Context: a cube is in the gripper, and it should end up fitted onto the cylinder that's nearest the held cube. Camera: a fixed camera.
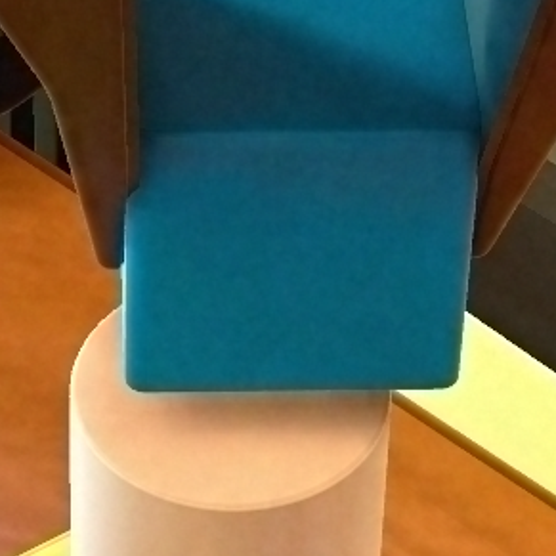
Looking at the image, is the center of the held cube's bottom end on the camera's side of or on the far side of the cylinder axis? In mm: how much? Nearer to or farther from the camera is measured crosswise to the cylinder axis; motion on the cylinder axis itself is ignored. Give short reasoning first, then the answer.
Bottom at (284, 284), cylinder at (231, 387)
Gap along the axis ≈ 5.5 mm
Pushed straight on, it lands at (282, 327)
Its miss has a component of 61.8 px away from the camera
Scale that way ≈ 8.12 px/mm
Offset = 61.8 / 8.12 = 7.6 mm
Answer: 7.6 mm to the far side
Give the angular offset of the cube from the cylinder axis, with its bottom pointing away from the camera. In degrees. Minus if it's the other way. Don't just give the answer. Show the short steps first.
If it were straight, the cube would be seen about 44° from end-on
It's seen about 49° from end-on
Its tail end leans 49 - 44 = 5° away from the camera, so its bottom points towards the camera
Answer: -5
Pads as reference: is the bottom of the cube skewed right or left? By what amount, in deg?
0 deg
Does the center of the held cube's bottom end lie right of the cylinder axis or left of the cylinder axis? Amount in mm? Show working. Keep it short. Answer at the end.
Bottom at (284, 284), cylinder at (231, 387)
Gap along the axis ≈ 5.5 mm
Pushed straight on, it lands at (282, 327)
Its miss has a component of 49.3 px right
Scale that way ≈ 11.2 px/mm
Offset = 49.3 / 11.2 = 4.4 mm
Answer: 4.4 mm right
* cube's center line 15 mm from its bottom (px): (290, 153)
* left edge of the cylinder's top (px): (68, 380)
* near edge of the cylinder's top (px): (225, 508)
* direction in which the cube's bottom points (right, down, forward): [-0.04, 0.75, 0.65]
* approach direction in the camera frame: [-0.04, 0.70, 0.72]
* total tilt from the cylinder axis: 5 deg
